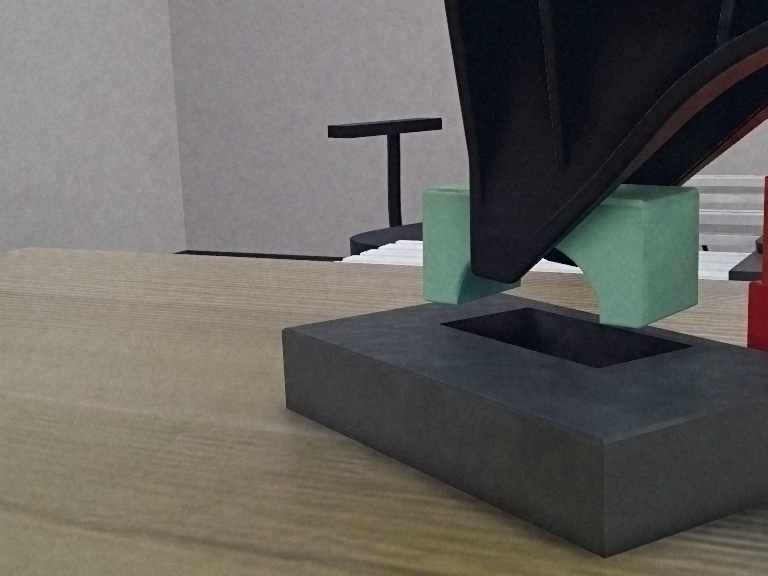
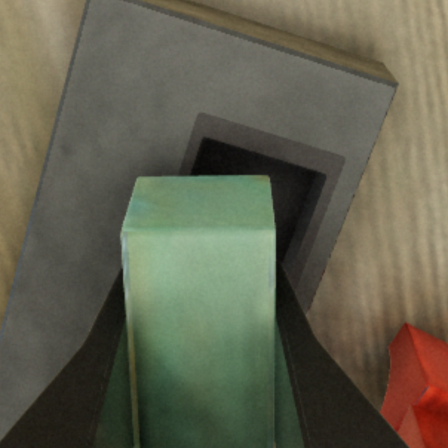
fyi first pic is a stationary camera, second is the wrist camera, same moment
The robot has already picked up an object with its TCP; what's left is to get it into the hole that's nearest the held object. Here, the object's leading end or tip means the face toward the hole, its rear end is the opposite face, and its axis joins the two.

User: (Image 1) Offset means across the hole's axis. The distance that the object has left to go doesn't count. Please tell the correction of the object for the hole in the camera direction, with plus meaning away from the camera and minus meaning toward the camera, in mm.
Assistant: +5.0 mm
